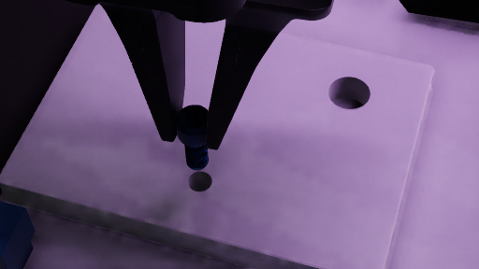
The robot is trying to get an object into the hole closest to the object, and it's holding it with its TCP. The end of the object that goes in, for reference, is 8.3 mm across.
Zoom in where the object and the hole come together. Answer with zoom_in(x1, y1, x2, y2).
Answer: zoom_in(110, 80, 250, 220)
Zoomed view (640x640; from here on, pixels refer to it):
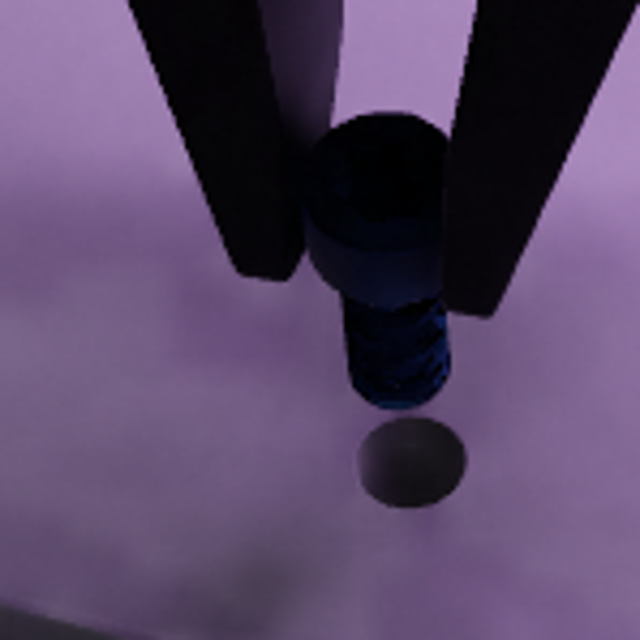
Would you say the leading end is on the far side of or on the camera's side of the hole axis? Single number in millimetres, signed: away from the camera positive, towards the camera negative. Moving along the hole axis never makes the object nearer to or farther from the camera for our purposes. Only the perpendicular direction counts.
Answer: 0.0
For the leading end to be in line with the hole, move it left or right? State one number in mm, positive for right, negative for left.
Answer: +0.1
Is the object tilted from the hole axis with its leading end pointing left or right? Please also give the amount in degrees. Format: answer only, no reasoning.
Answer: Left, 1°
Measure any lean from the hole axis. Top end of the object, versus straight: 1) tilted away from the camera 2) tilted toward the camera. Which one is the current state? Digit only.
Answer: 2
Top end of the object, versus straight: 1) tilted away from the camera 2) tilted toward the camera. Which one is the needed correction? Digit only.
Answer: 1
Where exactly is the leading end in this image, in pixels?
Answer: [400, 369]
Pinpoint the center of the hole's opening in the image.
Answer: [410, 461]
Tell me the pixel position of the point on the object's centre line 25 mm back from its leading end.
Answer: [387, 206]
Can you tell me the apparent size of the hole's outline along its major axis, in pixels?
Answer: 109 px
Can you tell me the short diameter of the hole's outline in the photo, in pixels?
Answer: 89 px
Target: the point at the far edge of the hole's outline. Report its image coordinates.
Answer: [405, 416]
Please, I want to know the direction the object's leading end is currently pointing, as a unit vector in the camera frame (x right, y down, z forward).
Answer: [0.00, 0.52, 0.86]
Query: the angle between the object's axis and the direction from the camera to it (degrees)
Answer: 30°
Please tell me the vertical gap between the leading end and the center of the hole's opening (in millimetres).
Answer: 13.3 mm
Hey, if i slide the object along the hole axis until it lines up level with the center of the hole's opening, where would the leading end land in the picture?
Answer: [409, 461]
